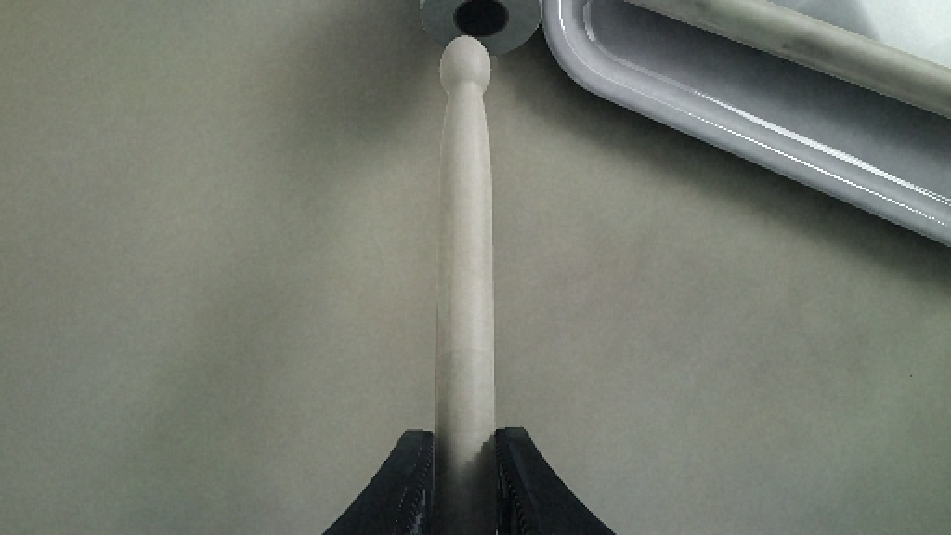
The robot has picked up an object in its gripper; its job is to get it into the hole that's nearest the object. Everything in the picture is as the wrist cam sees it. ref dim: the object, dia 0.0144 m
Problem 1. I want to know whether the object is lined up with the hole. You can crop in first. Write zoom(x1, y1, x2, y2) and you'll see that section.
zoom(300, 0, 570, 270)
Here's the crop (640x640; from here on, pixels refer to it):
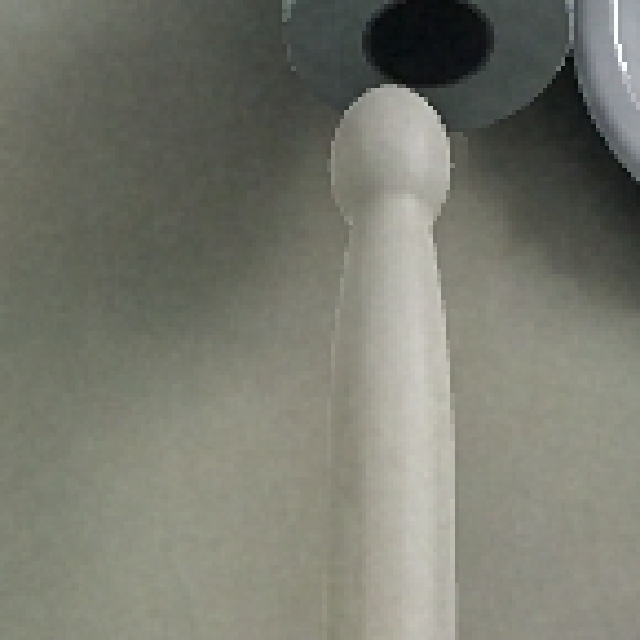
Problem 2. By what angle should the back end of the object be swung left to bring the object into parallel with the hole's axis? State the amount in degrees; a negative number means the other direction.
0
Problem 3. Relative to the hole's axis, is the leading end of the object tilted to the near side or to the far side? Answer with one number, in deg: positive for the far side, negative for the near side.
1
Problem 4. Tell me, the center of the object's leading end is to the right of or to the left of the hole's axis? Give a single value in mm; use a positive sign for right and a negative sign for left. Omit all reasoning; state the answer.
-4.8
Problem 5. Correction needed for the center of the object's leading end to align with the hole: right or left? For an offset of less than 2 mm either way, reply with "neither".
right
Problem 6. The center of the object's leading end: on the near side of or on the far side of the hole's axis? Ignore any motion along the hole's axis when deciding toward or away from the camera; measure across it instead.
near side
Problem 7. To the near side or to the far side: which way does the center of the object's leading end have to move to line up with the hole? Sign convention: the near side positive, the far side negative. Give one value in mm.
-3.1
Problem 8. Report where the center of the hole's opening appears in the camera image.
(428, 43)
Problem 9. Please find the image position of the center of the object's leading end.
(390, 97)
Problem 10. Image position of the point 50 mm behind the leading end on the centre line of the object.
(390, 480)
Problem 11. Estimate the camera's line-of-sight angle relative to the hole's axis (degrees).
49°
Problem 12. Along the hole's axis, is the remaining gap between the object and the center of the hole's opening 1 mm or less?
no
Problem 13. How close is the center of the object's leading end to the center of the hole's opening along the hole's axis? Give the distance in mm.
10.4 mm
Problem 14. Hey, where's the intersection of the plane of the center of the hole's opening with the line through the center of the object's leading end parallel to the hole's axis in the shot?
(390, 25)
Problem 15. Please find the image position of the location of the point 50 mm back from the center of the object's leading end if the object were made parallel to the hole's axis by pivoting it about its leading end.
(392, 482)
